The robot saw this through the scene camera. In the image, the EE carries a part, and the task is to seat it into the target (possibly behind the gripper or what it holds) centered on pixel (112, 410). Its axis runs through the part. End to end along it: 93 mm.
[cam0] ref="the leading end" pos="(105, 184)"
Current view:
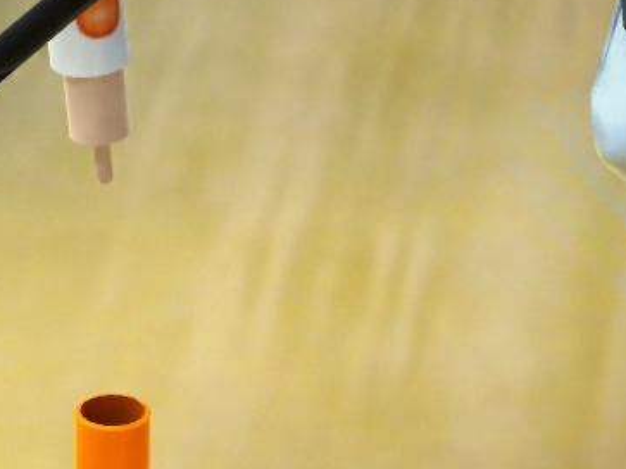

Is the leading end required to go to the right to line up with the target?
Yes
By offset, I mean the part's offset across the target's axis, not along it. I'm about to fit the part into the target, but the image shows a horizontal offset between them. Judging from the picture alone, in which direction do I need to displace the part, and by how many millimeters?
Right, 1.2 mm.
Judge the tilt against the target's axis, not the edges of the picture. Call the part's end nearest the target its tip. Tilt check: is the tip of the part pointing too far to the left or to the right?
right
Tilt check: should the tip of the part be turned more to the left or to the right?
left
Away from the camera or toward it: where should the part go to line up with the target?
Away from it
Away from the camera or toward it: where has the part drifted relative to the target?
Toward it
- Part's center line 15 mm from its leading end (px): (95, 79)
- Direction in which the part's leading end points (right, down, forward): [0.09, 0.88, 0.46]
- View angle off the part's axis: 65°
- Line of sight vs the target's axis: 62°
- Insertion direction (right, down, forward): [0.00, 0.88, 0.47]
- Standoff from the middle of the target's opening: 35.3 mm
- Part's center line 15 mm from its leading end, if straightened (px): (106, 79)
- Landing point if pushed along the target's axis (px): (103, 420)
